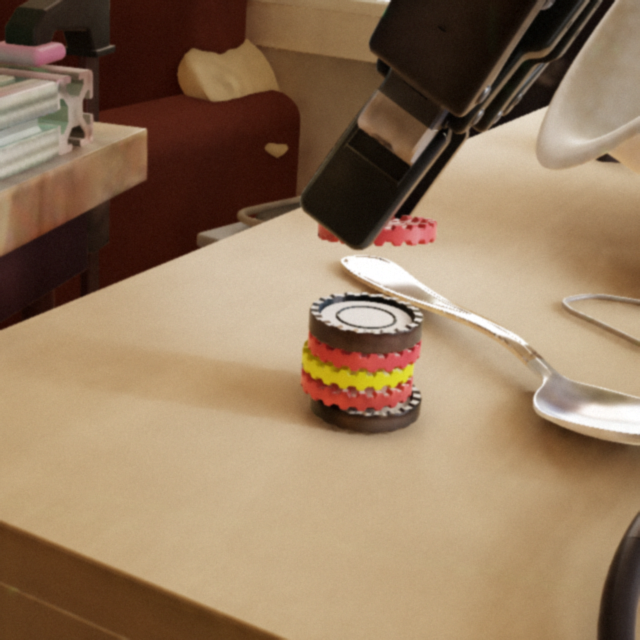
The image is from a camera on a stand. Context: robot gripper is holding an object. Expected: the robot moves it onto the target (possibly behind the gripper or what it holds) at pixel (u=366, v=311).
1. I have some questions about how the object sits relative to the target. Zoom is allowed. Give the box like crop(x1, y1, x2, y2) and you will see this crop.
crop(260, 220, 480, 440)
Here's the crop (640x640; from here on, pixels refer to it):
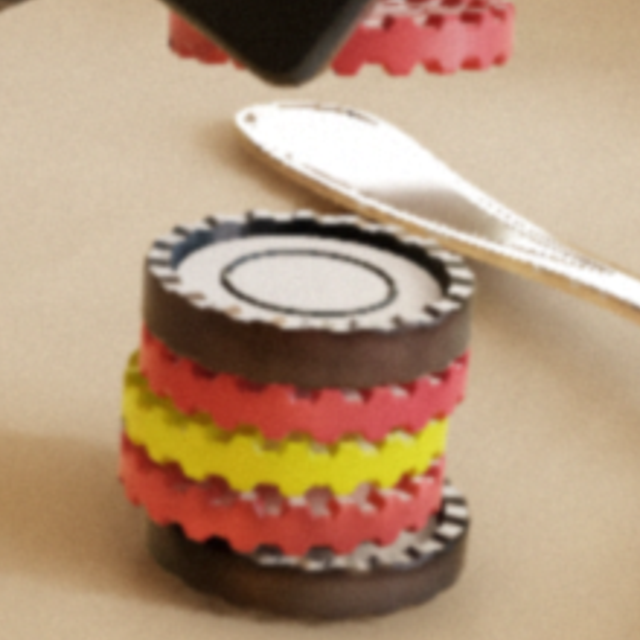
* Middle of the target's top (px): [310, 266]
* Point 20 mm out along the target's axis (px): [327, 66]
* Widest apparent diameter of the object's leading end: 344 px
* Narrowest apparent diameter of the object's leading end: 41 px
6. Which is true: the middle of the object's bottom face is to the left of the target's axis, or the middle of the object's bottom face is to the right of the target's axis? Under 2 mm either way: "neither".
neither
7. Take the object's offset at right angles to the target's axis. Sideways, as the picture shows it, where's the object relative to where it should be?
Too far right
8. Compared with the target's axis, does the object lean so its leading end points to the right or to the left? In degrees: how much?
3° right
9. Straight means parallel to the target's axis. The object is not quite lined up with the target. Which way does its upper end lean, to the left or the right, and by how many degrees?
To the left, 3°
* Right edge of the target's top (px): [478, 280]
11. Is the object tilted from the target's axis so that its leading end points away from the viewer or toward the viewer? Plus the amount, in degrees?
10° toward
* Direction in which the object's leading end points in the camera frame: [-0.02, 0.98, 0.19]
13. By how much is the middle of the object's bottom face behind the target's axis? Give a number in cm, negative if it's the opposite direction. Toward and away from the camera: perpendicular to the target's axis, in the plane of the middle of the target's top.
-0.2
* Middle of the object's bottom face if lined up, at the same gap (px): [329, 49]
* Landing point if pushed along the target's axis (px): [320, 272]
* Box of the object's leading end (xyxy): [168, 34, 512, 77]
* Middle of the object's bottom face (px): [340, 54]
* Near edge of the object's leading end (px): [336, 76]
